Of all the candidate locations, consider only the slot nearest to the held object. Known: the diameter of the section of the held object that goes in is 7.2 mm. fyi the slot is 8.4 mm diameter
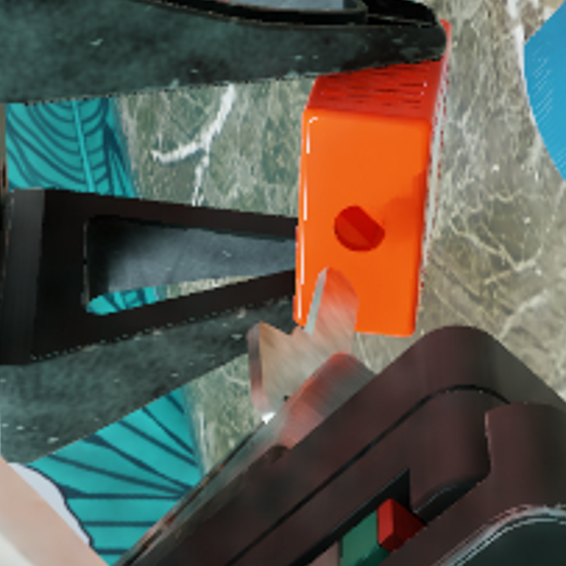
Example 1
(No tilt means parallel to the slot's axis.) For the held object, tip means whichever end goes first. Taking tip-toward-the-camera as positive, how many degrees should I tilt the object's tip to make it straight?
8 degrees
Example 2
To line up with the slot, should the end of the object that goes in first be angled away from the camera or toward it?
toward
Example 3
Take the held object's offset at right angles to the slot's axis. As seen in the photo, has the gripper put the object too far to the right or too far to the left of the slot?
It has put it too far to the left.
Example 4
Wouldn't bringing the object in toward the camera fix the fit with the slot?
Yes
